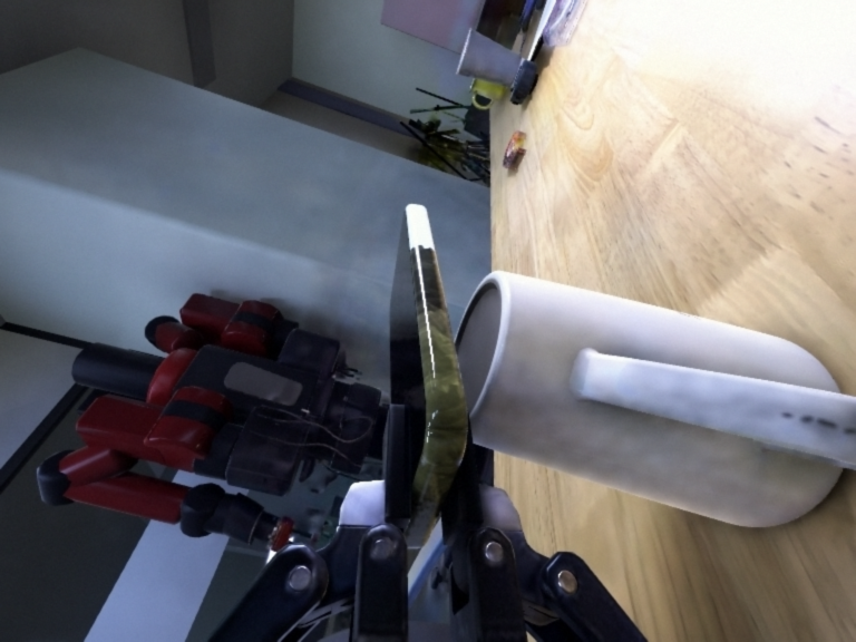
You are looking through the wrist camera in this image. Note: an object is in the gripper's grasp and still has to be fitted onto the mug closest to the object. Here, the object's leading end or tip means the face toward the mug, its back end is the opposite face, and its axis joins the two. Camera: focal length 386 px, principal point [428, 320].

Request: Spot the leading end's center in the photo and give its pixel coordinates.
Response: [427, 341]
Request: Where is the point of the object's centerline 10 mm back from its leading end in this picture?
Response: [405, 340]
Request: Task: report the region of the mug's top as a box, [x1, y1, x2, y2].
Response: [442, 270, 505, 435]
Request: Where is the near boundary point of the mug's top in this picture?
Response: [497, 358]
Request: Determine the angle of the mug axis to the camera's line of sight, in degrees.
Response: 75
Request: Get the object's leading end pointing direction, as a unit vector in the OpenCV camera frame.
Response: [0.98, 0.09, 0.18]
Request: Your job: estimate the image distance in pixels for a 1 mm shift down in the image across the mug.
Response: 2.5
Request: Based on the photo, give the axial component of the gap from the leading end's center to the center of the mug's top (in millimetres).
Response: 14.9
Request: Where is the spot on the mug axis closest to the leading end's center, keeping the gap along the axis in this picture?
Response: [434, 341]
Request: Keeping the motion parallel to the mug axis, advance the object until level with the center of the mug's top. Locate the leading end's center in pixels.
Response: [458, 350]
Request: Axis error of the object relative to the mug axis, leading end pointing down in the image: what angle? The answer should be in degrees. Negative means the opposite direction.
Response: -11
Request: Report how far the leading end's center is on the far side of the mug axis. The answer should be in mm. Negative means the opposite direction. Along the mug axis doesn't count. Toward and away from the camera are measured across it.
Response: 18.2
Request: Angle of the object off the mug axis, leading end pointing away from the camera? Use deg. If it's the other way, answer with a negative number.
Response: 2
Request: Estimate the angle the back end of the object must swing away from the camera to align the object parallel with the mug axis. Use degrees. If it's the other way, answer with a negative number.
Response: 2
